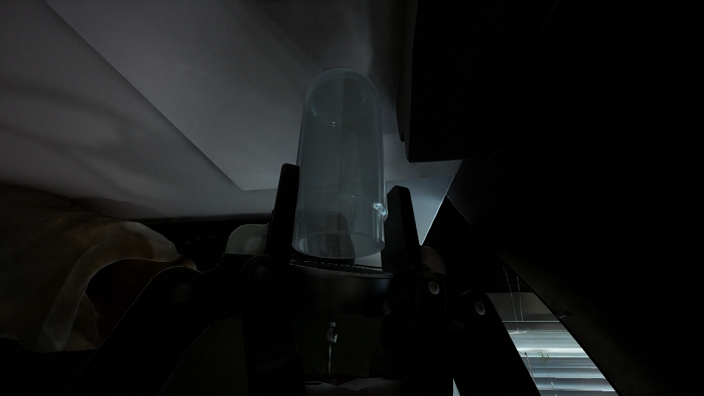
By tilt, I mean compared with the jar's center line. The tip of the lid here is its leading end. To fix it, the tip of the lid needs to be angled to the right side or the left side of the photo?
It needs to be angled to the left side.
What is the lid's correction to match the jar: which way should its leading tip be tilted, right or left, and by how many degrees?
Left, 5.7 degrees
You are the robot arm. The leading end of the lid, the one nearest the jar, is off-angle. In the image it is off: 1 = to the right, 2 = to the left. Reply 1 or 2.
1
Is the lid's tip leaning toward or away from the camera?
It's leaning toward the camera.
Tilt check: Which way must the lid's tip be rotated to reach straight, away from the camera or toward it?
The tip must be rotated 16.4° away from the camera.
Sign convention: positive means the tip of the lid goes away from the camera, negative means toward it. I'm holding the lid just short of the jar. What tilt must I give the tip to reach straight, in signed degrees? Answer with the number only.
16.4
